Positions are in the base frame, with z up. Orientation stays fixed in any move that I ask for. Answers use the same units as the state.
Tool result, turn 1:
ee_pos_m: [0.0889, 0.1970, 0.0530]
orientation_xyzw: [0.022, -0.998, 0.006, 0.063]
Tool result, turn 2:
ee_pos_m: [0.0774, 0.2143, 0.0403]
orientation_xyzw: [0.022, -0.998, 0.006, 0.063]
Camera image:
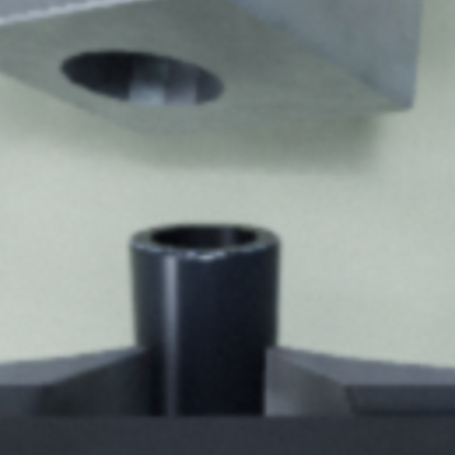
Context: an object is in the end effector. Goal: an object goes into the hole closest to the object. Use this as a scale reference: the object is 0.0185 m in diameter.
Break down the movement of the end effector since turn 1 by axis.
[-0.0115, 0.0173, -0.0127]

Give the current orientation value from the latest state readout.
[0.022, -0.998, 0.006, 0.063]
